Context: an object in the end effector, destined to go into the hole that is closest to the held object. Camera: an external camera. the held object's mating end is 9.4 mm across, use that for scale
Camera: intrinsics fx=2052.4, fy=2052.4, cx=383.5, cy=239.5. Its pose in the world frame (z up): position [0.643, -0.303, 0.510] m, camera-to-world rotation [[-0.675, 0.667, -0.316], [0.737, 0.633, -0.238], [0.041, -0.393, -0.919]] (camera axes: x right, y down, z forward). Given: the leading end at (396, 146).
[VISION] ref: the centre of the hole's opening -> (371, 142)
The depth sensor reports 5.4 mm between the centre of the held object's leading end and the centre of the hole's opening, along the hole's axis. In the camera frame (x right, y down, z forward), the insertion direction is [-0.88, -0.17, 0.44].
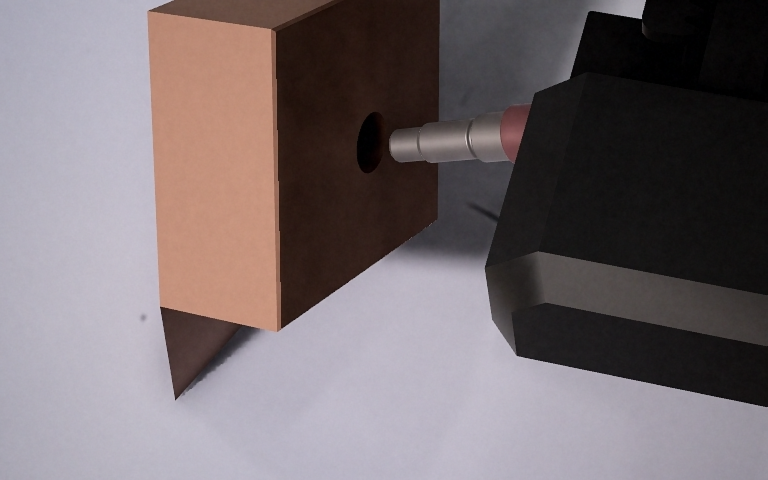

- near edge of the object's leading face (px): (386, 144)
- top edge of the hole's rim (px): (376, 111)
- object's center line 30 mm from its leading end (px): (504, 136)
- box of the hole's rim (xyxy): [356, 111, 386, 173]
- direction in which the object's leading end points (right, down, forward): [-0.81, 0.05, 0.59]
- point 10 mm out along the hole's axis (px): (409, 149)
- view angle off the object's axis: 55°
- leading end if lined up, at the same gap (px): (391, 146)
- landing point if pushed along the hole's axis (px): (376, 142)
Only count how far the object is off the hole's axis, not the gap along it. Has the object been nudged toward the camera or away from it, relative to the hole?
Away from it
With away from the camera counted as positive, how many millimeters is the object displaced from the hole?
3 mm
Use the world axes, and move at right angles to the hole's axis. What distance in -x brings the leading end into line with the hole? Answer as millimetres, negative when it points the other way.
-2
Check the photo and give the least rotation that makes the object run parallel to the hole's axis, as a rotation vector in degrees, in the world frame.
[-14, -3, -6]
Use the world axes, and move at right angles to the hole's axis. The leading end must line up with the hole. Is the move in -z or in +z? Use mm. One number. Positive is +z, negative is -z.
+2
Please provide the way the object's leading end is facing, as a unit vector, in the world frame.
[0.39, -0.70, -0.59]
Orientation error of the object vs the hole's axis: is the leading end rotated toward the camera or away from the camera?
away
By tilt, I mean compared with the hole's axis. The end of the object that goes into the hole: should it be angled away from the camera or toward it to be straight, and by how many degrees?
Toward the camera, 10°
